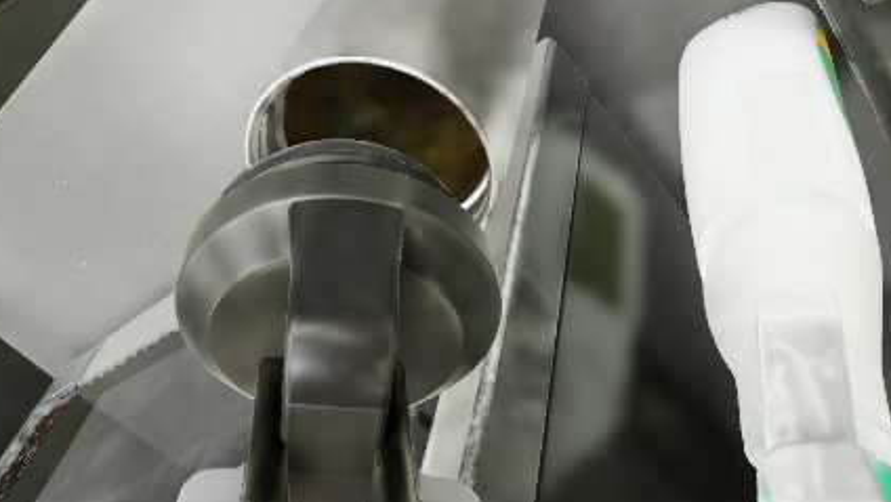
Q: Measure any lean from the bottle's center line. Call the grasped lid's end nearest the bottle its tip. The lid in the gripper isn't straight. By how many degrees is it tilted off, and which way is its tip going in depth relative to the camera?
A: 4°, tip away from the camera

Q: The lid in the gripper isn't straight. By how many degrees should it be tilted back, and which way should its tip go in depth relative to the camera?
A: 4°, tip toward the camera

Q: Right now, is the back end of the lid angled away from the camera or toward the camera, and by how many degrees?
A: Toward the camera, 4 degrees

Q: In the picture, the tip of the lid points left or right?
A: left

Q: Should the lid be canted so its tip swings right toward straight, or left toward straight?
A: Right

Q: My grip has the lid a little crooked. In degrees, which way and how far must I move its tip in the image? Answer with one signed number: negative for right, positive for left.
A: -14°
